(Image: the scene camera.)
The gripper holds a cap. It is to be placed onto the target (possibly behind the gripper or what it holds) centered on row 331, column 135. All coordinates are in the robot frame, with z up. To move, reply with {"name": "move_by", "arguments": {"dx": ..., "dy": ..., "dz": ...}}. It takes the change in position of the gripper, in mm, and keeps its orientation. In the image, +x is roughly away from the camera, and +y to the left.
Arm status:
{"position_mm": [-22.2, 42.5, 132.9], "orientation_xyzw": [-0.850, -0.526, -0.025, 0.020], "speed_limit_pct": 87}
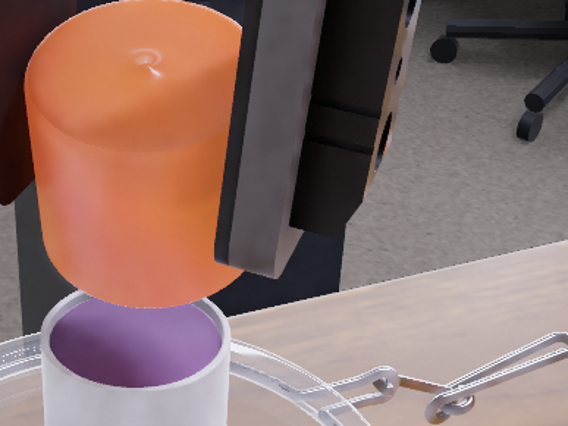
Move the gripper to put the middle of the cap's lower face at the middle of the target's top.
{"name": "move_by", "arguments": {"dx": 0.4, "dy": 2.0, "dz": -16.6}}
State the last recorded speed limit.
87%
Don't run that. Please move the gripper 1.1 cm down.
{"name": "move_by", "arguments": {"dx": 0.0, "dy": 0.0, "dz": -11.0}}
